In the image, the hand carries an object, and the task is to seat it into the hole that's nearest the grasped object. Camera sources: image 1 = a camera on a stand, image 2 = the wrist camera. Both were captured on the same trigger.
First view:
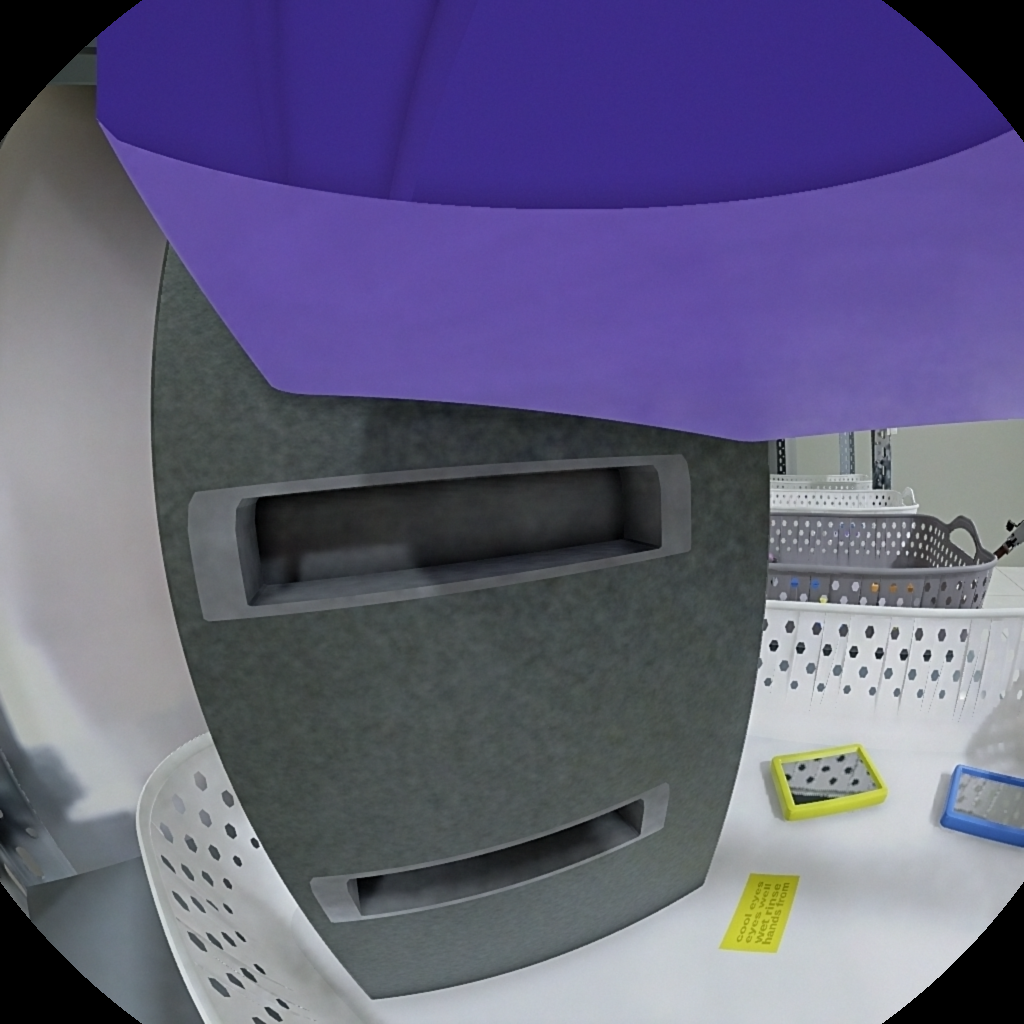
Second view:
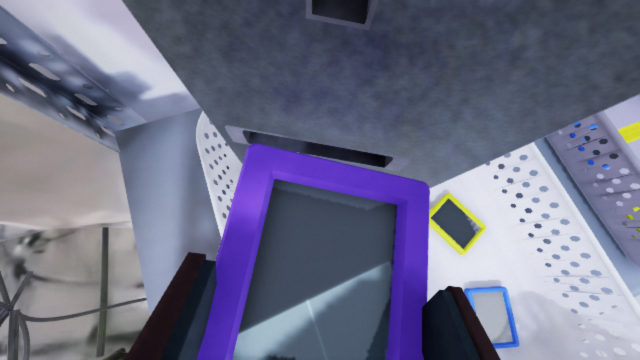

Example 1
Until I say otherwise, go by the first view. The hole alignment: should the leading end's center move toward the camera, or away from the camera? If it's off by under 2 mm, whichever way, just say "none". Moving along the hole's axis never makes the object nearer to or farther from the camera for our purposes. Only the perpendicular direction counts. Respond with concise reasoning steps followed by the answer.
The first view: leading end at (567, 363), hole at (474, 528)
The second view: leading end at (340, 167), hole at (317, 149)
Let g be the gap along the axis, d the offset away from the first view's camera, and s the offset downward in the first view
s ≈ -21.9 mm
In the first view it looks 1.7 mm out along the axis: 0.29 g + 0.79 d + 0.53 s = 1.7
In the second view it looks 5.0 mm out along the axis: 0.93 g - 0.03 d + 0.37 s = 5.0
Solving: g = 14.5 mm, d = 11.5 mm
So: Toward
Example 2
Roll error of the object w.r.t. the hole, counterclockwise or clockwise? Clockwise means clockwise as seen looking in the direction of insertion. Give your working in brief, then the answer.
Across its leading end, its midline runs from (566, 415) to (567, 314)
Matched to the hole, that would run from (572, 415) to (561, 313)
So it's rolled about 7° clockwise
So: Clockwise
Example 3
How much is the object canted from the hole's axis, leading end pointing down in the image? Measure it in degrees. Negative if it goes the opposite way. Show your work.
Leading end at (567, 363)
20 mm back along its center line: (663, 308)
If it were straight, that would be at (665, 319)
The difference has a component of 10.4 px up in the image
At about 10.15 px/mm, that's 10.4 / 10.15 = 1.0 mm
Its back end leans asin(1.0 / 20) = 3° that way, so its leading end points down in the image
So: 3
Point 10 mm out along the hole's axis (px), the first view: (494, 538)
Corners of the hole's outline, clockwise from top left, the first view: (231, 499), (659, 464), (661, 548), (247, 606)
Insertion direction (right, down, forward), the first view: [-0.34, -0.09, 0.93]
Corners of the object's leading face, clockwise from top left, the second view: (248, 138), (432, 181), (412, 189), (251, 154)
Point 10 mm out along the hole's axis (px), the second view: (314, 168)
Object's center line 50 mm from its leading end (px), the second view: (319, 306)
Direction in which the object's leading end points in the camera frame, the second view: [0.16, -0.94, 0.31]
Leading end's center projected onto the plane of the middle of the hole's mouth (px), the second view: (345, 133)
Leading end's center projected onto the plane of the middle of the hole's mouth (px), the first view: (525, 383)
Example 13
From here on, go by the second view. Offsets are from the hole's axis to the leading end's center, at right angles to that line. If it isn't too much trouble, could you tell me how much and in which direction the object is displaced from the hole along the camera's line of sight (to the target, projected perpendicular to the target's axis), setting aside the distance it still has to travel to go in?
22.1 mm toward the camera
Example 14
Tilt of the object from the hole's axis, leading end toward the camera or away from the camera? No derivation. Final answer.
Away
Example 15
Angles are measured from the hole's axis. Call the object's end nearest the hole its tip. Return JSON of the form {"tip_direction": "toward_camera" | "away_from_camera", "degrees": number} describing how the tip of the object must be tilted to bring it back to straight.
{"tip_direction": "toward_camera", "degrees": 3}
